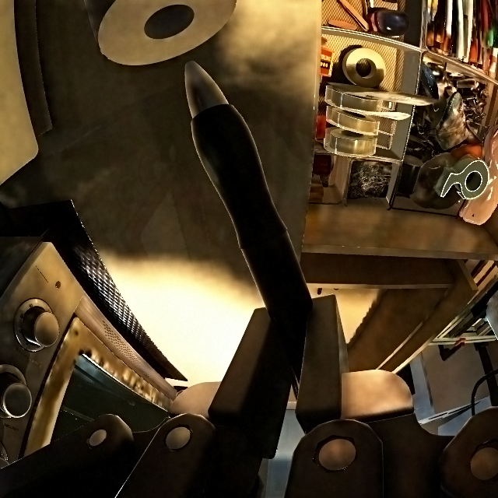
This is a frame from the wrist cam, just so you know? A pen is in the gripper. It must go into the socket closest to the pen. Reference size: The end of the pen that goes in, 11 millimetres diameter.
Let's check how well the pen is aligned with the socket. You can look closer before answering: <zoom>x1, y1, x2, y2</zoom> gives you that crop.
<zoom>70, 0, 330, 260</zoom>
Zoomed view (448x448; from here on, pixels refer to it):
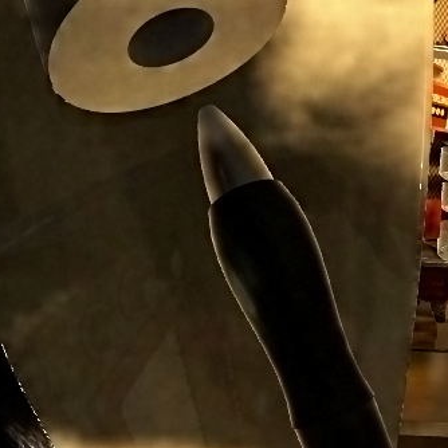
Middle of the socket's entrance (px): (171, 38)
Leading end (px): (206, 108)
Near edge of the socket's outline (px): (158, 14)
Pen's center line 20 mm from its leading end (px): (253, 220)
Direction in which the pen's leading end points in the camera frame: [-0.37, -0.91, -0.20]
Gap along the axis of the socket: 14.4 mm
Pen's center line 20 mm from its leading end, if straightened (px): (259, 220)
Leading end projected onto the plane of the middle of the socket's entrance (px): (174, 46)

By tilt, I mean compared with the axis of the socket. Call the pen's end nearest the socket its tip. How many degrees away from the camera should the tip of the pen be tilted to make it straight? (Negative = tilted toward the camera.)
-3°

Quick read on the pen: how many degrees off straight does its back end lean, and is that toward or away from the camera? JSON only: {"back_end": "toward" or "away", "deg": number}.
{"back_end": "toward", "deg": 3}

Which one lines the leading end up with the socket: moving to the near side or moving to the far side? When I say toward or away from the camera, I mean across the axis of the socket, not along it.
Near side

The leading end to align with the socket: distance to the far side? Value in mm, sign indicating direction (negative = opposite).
-2.2

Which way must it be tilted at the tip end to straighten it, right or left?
left
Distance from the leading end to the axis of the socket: 2.2 mm
